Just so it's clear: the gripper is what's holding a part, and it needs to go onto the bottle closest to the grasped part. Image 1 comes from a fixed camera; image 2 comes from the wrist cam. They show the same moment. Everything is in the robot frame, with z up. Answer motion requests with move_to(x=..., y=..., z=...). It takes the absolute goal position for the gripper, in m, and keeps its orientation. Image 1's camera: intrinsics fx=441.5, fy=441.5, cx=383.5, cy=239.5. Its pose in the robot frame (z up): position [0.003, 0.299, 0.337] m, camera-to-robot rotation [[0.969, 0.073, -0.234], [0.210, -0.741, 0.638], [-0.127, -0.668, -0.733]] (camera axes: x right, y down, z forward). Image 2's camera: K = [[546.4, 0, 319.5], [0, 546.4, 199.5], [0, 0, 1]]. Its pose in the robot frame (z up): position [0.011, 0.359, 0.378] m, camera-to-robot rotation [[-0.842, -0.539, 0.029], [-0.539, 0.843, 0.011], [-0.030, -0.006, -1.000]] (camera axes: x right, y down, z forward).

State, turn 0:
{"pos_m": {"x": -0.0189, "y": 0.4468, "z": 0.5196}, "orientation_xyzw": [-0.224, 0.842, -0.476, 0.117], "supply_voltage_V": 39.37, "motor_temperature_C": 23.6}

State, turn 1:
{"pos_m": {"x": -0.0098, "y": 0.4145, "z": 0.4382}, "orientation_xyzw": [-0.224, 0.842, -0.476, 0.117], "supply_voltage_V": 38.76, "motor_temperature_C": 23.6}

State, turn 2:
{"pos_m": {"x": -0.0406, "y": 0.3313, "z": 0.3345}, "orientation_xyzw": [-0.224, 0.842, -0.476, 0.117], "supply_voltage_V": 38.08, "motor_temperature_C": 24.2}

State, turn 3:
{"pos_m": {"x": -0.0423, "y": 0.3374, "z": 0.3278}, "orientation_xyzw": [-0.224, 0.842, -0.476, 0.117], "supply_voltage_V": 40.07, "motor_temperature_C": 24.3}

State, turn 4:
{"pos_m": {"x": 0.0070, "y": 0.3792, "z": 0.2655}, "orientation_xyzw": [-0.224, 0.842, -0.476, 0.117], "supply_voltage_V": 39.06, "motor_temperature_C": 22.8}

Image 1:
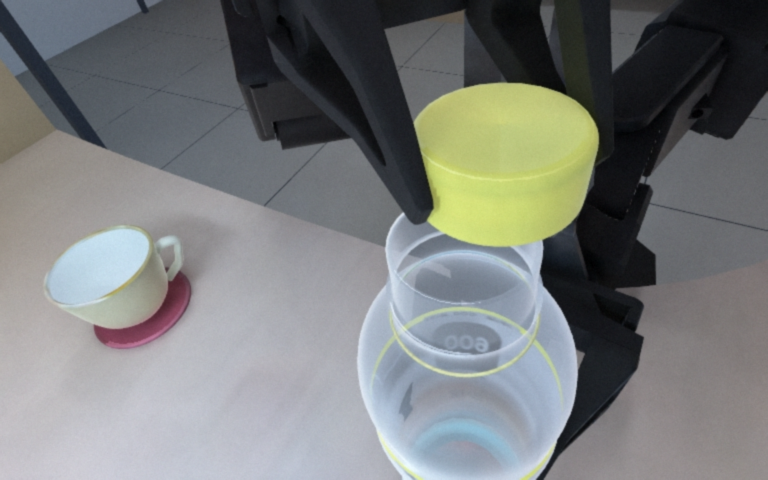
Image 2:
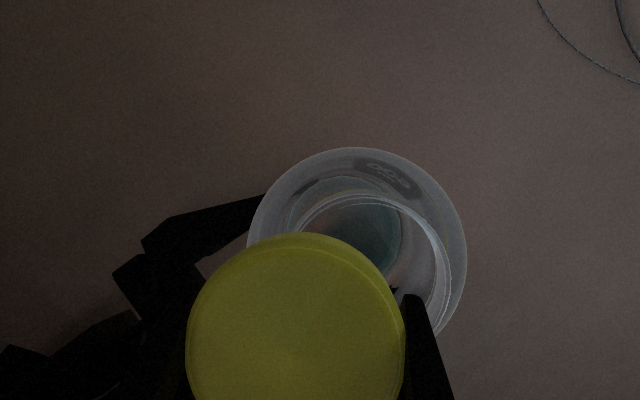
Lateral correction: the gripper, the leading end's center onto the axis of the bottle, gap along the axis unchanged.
move_to(x=0.0002, y=0.3632, z=0.2655)
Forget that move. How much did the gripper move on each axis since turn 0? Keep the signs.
{"x": 0.0259, "y": -0.0676, "z": -0.2541}
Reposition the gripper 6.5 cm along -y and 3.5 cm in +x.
move_to(x=0.0420, y=0.3142, z=0.2655)
